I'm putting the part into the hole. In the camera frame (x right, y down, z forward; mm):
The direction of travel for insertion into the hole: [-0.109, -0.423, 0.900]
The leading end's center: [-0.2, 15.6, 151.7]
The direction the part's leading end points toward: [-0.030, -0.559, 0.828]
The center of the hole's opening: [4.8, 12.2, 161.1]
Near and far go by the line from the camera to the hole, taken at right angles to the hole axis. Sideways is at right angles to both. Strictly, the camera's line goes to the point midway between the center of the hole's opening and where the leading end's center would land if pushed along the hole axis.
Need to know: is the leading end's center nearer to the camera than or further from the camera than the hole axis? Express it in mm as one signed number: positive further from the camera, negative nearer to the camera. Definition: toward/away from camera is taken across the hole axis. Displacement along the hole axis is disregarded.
-2

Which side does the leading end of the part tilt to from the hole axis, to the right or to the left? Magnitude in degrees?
6.3 deg right

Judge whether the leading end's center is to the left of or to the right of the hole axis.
Left

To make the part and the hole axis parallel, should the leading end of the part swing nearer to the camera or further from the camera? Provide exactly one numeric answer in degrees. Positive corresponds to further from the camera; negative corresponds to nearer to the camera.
7.8
